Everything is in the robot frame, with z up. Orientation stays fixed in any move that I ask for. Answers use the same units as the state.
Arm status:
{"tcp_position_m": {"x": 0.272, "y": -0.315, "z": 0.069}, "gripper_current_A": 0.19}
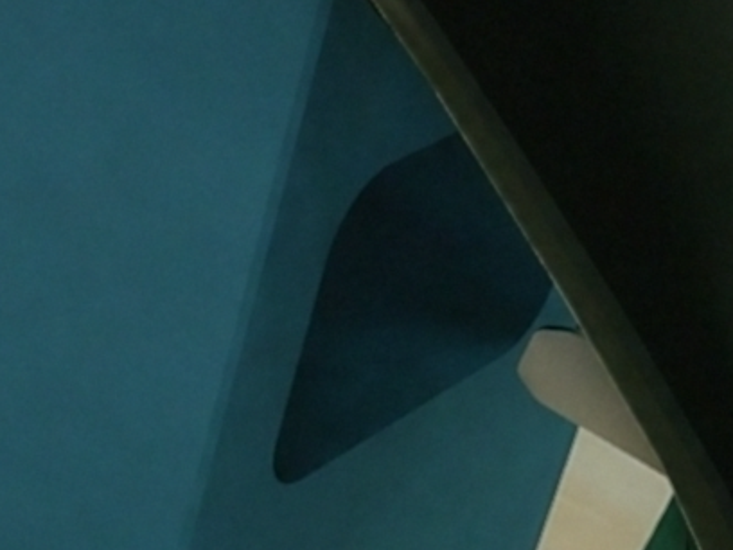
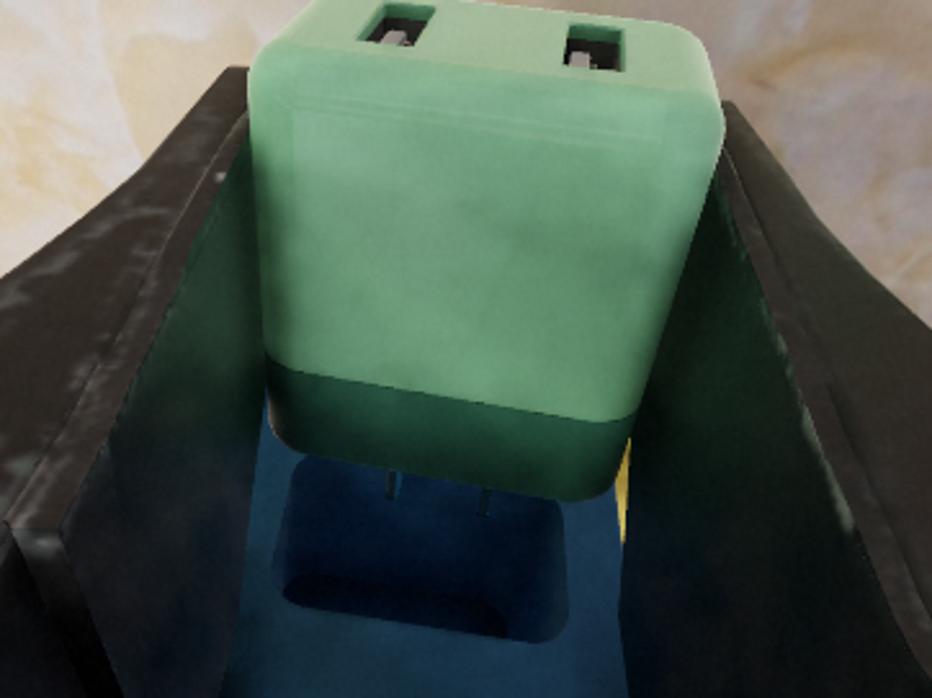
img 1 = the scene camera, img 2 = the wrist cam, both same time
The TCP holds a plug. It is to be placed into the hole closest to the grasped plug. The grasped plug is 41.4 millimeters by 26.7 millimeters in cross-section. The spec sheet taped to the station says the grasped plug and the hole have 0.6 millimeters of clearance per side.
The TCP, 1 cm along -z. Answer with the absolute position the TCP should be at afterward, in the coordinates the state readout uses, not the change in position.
{"x": 0.272, "y": -0.315, "z": 0.059}
